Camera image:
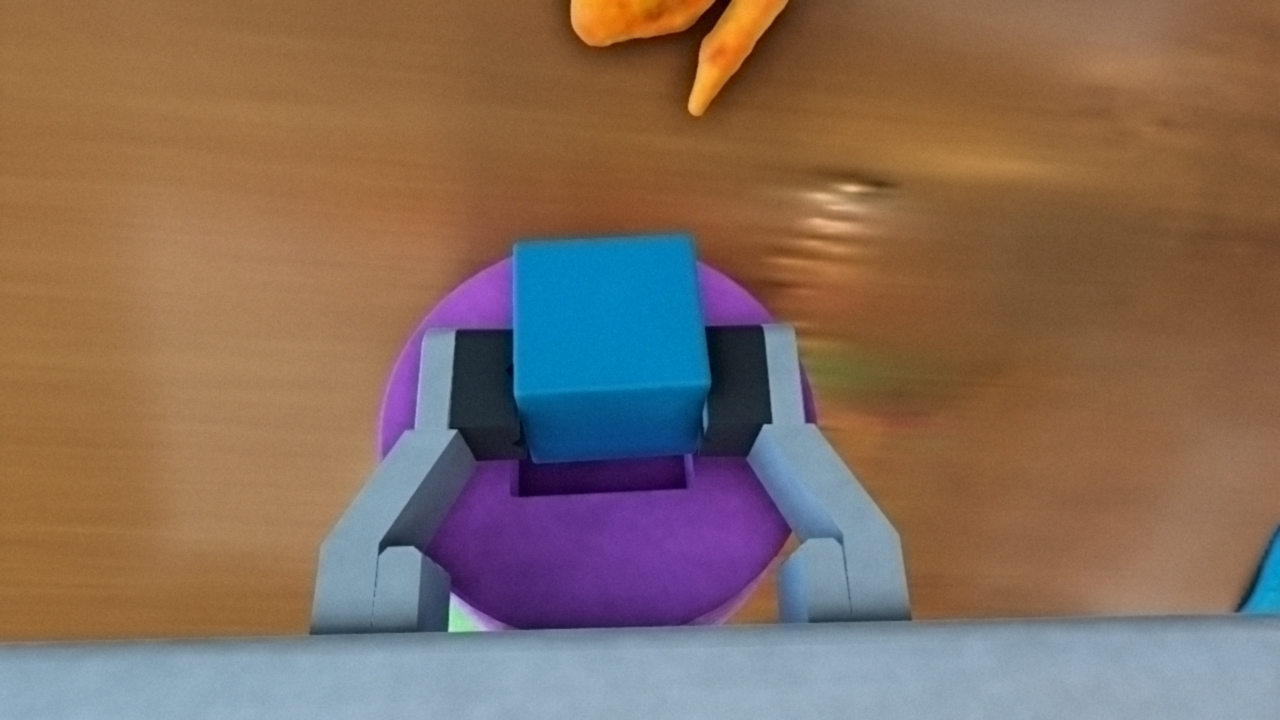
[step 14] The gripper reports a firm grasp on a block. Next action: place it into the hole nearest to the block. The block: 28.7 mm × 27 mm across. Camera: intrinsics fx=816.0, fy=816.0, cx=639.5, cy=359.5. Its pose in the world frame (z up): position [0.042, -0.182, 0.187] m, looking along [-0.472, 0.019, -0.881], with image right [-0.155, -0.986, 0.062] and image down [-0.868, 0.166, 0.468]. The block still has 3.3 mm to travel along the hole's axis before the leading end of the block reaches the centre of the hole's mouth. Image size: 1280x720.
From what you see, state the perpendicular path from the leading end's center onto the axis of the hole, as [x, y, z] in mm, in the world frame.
[-1.3, 2.4, 2.4]

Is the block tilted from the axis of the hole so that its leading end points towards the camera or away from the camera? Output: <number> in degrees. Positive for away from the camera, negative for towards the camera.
1

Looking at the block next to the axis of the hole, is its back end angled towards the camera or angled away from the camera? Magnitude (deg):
Towards, 1°

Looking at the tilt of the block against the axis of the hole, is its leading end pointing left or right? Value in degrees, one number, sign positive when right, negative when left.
0

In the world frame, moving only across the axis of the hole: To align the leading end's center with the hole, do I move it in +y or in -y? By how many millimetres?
+y, 2.4 mm

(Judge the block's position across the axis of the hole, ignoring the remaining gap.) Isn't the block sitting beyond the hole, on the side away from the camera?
Yes

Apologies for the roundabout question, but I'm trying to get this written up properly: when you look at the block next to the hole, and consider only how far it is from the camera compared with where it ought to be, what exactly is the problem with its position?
It's too far from the camera

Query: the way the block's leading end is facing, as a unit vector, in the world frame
[-0.82, 0.11, -0.56]

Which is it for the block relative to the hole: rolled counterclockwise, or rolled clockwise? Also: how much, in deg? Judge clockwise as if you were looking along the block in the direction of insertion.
Counterclockwise, 1°

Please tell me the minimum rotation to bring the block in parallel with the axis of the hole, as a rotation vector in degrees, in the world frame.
[0, 1, 0]

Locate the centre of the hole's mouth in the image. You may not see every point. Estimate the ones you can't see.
(599, 413)

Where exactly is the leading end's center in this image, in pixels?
(610, 390)

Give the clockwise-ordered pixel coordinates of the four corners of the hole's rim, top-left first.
(512, 344), (680, 337), (695, 488), (509, 497)

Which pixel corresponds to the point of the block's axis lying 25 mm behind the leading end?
(608, 321)

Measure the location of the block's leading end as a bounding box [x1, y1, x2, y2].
[530, 322, 696, 465]

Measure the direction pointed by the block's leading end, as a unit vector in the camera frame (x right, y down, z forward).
[-0.02, 0.46, 0.89]

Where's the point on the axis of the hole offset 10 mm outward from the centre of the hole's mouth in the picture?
(598, 388)

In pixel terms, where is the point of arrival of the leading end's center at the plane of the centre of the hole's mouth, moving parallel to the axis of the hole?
(610, 398)

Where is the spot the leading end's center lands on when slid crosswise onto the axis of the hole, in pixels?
(599, 405)
